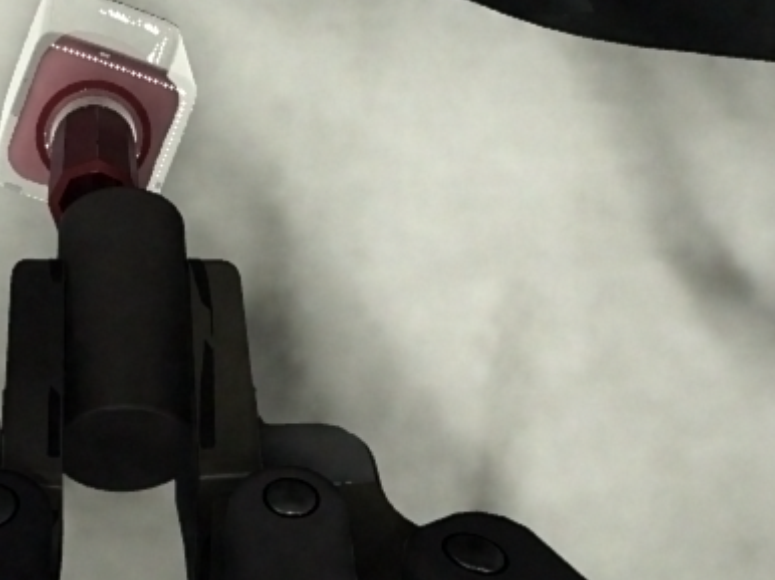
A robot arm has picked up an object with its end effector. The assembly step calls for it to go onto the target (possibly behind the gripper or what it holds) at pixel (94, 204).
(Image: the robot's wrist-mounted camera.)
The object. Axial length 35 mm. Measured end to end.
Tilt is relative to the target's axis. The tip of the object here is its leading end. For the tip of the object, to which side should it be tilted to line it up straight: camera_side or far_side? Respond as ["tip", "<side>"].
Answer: ["tip", "far_side"]
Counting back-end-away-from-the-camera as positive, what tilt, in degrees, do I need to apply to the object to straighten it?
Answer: -26.0 degrees
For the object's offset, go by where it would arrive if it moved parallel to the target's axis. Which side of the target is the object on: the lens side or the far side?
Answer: the far side
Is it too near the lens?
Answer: No
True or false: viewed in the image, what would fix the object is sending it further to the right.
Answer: False
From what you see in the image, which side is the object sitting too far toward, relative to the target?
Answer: The right
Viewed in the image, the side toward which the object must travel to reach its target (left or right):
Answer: Left
